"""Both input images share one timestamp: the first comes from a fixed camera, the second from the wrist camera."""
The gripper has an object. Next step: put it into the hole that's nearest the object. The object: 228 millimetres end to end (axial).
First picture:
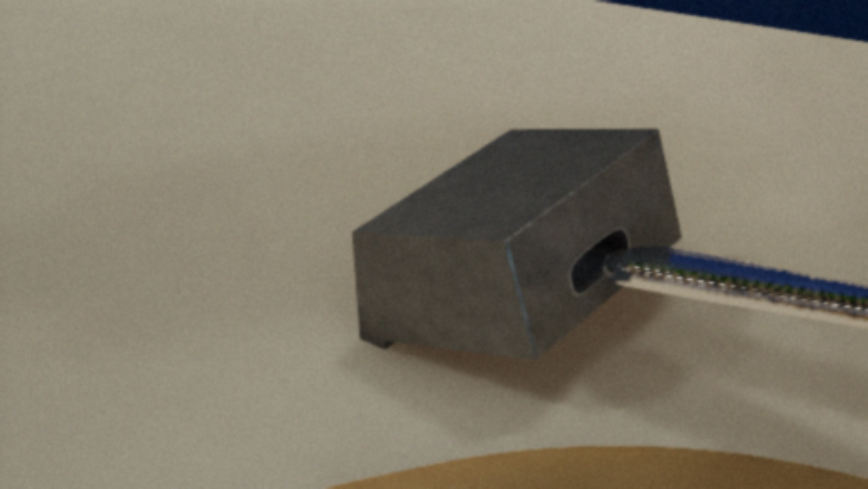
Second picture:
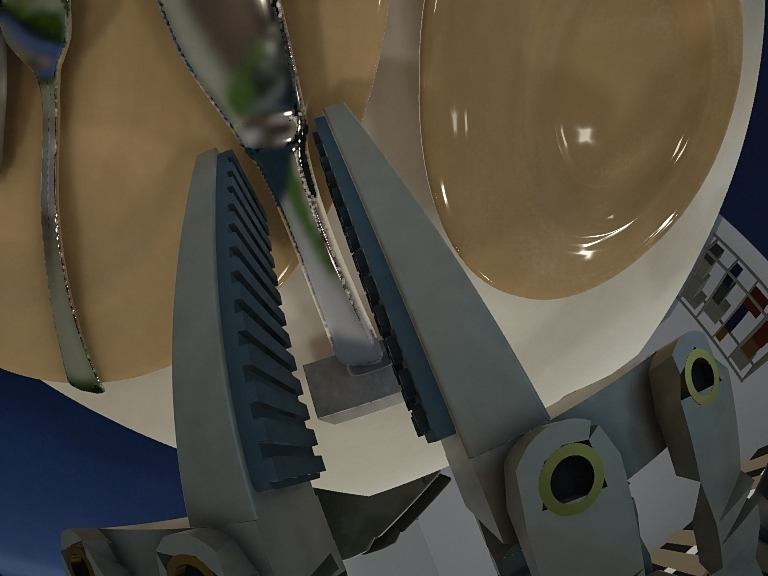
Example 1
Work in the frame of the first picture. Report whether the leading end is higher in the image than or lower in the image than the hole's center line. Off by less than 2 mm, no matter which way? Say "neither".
neither
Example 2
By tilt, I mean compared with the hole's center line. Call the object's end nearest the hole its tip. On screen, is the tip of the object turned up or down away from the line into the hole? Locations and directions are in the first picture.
up
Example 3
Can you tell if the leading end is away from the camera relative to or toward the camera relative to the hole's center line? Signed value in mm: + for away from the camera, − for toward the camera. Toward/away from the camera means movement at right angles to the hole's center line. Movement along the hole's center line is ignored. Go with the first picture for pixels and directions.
3.9
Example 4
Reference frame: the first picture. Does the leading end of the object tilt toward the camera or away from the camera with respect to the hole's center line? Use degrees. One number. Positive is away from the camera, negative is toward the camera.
-4
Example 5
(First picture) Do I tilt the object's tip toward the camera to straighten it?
No.
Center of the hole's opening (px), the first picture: [600, 259]
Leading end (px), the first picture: [612, 259]
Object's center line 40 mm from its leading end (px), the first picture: [789, 293]
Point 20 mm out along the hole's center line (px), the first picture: [682, 265]
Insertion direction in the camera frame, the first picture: [-0.75, -0.05, 0.67]
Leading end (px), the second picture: [362, 362]
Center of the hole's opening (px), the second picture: [371, 363]
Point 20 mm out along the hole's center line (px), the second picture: [368, 350]
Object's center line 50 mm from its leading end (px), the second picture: [339, 306]
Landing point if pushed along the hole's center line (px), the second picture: [362, 362]
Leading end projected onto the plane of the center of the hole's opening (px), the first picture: [611, 259]
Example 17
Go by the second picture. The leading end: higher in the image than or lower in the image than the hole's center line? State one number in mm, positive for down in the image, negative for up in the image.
-0.3
